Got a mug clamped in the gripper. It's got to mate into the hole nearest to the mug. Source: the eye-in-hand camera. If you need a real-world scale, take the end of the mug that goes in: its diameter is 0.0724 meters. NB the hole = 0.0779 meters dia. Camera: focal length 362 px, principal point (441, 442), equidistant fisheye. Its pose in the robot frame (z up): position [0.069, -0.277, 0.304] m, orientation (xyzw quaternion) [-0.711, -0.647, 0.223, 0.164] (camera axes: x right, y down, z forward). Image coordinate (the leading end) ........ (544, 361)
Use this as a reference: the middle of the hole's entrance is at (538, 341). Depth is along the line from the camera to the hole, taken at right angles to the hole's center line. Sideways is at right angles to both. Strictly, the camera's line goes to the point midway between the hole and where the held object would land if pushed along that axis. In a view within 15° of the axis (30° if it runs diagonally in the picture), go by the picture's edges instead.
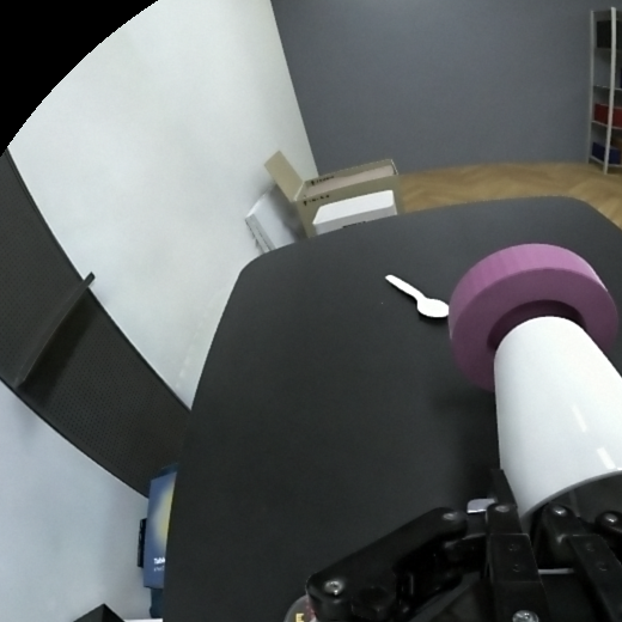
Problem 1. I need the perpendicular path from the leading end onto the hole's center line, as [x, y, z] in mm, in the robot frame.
[0.0, 3.9, -9.5]
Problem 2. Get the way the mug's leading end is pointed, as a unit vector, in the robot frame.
[-0.98, 0.03, -0.21]
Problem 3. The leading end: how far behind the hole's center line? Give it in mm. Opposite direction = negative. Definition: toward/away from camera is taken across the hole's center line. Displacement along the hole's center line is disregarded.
-10.3
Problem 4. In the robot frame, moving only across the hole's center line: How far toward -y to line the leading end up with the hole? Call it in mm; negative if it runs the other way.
-3.9
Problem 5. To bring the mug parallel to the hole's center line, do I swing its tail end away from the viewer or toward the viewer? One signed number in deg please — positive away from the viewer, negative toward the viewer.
12
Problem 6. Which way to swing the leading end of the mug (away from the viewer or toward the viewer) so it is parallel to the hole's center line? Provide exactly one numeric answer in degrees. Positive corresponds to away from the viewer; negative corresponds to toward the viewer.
-12
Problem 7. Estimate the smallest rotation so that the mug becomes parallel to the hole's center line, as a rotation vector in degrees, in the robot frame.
[0, 12, 2]
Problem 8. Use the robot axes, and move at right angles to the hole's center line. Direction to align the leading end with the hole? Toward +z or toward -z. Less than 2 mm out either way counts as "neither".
-z
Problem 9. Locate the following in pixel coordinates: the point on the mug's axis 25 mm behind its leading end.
(553, 383)
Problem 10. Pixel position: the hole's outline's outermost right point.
(587, 326)
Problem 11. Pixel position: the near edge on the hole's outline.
(524, 303)
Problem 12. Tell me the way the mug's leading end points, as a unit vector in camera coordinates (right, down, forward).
[-0.01, -0.72, 0.69]
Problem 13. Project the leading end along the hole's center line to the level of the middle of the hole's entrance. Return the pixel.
(534, 332)
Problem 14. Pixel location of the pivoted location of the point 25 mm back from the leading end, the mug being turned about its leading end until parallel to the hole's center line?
(553, 389)
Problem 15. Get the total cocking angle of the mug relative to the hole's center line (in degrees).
12
